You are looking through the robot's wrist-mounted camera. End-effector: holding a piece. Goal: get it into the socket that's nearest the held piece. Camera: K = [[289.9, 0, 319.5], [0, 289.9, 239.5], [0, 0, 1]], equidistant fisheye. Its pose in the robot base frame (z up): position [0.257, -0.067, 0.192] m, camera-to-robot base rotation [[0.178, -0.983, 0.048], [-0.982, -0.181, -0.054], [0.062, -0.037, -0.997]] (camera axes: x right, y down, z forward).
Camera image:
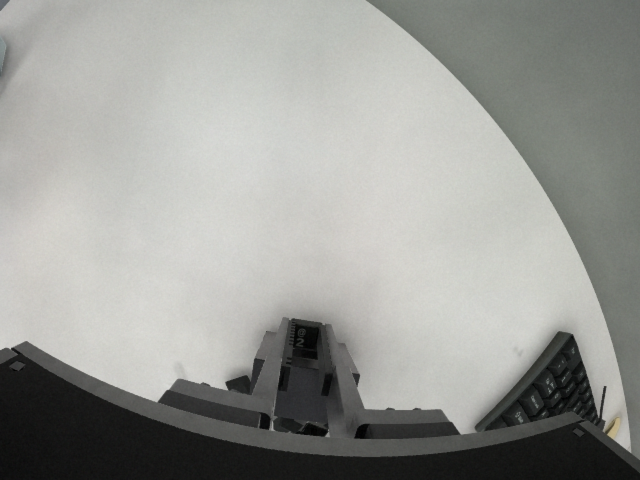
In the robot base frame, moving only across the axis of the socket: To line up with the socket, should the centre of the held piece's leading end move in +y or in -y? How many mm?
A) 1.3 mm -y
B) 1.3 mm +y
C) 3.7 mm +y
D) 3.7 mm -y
D
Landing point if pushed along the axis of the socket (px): (301, 352)
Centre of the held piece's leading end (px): (302, 350)
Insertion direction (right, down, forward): [-0.18, 0.98, -0.05]
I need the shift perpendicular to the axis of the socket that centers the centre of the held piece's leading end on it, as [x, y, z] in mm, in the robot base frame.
[0.0, -3.7, 0.1]
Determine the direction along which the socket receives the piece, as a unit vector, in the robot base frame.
[-1.00, 0.00, 0.00]
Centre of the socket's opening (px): (308, 353)
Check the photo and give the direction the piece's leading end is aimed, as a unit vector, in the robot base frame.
[-1.00, -0.01, -0.07]
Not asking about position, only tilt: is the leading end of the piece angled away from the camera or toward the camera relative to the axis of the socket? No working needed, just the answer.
Away
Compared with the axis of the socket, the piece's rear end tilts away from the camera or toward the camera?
Toward
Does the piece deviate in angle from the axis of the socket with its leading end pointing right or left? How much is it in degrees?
0°
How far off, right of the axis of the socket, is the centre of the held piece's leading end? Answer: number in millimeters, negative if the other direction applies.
-3.7
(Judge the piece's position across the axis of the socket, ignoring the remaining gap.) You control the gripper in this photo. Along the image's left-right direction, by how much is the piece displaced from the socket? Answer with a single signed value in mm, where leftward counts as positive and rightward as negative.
+3.7 mm
